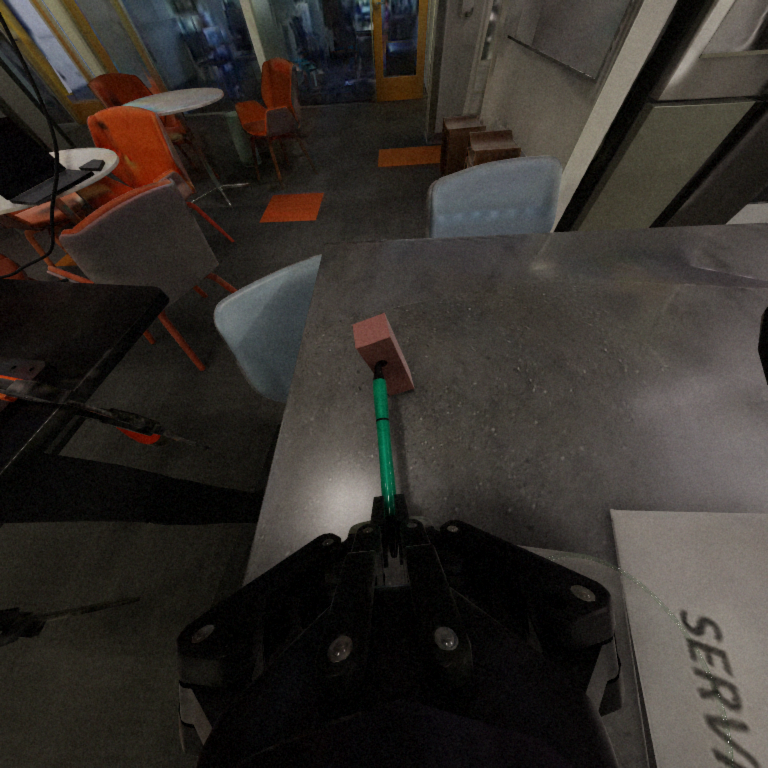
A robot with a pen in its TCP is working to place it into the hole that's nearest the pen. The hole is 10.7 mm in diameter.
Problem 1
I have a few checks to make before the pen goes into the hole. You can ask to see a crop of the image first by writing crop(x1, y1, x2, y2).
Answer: crop(330, 330, 430, 430)
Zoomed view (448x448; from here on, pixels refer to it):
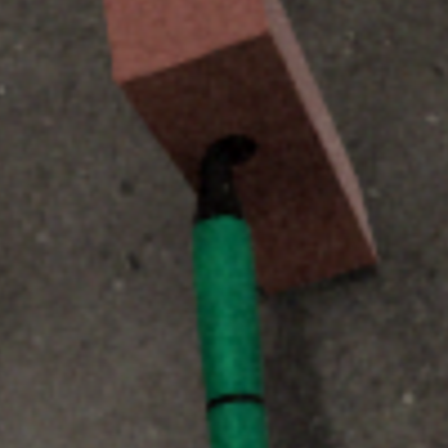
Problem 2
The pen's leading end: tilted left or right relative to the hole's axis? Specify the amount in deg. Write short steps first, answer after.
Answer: Leading end at (214, 158)
50 mm back along its center line: (233, 387)
If it were straight, that would be at (255, 384)
The difference has a component of 21.5 px left
At about 5.59 px/mm, that's 21.5 / 5.59 = 3.8 mm
Its back end leans asin(3.8 / 50) = 4° that way, so its leading end points right
=> 4° right
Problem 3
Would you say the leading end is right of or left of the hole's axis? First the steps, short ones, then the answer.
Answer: Leading end at (214, 158), hole at (231, 151)
Gap along the axis ≈ 0.6 mm
Pushed straight in, it lands at (213, 155)
Its miss has a component of 18.1 px left
Scale that way ≈ 4.93 px/mm
Offset = 18.1 / 4.93 = 3.7 mm
=> Left
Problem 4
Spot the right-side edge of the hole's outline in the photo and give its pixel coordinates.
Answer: (257, 146)
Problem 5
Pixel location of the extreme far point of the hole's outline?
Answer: (234, 166)
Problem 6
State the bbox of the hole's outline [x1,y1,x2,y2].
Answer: [205, 135, 257, 166]
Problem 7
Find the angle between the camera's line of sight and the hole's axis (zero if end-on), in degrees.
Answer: 55
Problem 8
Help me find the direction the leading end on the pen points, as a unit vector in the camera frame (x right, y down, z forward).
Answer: [-0.08, -0.86, 0.50]
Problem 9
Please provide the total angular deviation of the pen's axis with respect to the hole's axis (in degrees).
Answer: 4
